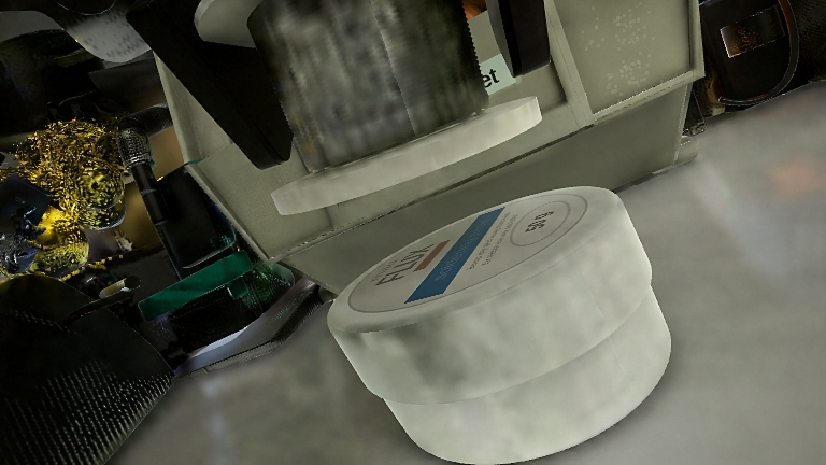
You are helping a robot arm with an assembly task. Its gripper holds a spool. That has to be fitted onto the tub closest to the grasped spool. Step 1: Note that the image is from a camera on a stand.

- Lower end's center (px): x=407, y=163
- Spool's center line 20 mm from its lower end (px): x=371, y=63
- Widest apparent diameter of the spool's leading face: 278 px
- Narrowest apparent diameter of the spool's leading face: 25 px
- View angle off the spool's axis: 85.0 degrees
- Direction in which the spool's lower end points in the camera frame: [0.34, 0.91, 0.24]
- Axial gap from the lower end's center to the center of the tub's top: 20.5 mm
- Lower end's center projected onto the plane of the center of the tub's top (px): x=447, y=254
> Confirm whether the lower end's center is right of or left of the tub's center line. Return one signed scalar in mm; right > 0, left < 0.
-3.4
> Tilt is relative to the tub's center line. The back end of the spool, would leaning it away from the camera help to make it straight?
Yes
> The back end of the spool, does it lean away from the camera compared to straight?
No
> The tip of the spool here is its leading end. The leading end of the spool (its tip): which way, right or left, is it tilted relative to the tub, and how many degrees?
Left, 4.4°
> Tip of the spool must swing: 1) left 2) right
2
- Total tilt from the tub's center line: 6.5 degrees
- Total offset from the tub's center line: 4.7 mm
